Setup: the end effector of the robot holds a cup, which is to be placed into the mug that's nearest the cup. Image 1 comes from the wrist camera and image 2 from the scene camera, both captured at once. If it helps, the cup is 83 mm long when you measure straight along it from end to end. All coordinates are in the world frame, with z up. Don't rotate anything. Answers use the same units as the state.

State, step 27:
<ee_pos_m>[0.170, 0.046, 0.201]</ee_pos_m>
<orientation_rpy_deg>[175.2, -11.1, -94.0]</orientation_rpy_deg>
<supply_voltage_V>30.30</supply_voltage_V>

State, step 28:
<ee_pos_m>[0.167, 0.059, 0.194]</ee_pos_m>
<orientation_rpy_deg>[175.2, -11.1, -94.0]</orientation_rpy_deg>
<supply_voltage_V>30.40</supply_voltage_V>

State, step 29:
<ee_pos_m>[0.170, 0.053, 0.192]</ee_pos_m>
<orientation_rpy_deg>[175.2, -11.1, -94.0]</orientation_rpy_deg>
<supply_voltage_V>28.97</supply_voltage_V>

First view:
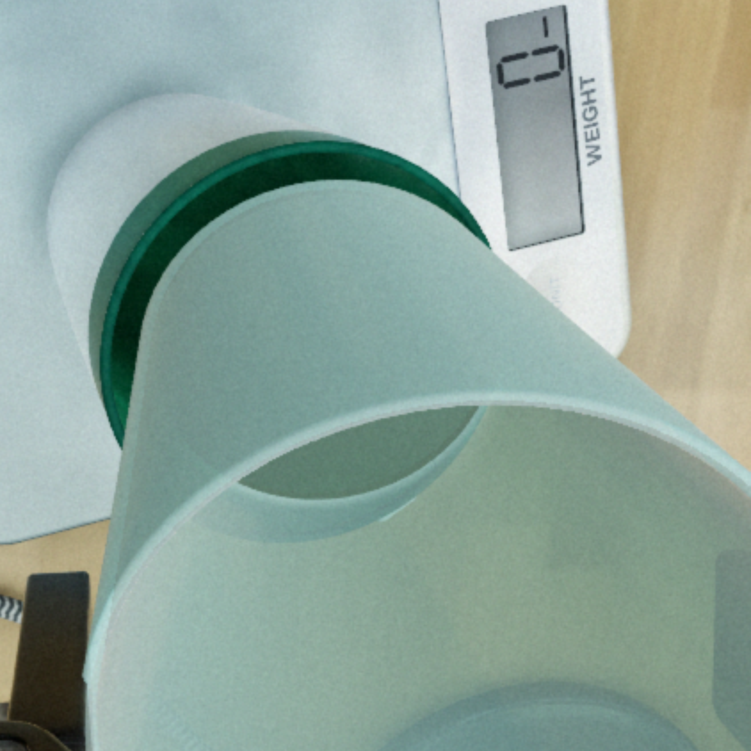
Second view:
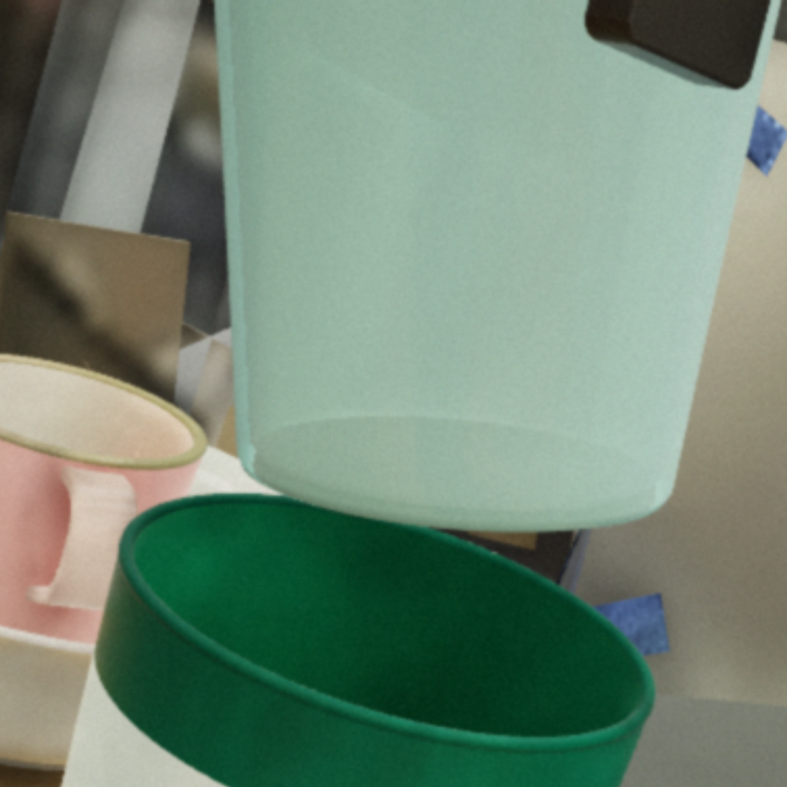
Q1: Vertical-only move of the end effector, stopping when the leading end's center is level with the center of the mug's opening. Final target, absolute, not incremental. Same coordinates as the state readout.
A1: [0.170, 0.053, 0.175]

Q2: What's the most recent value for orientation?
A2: [175.2, -11.1, -94.0]
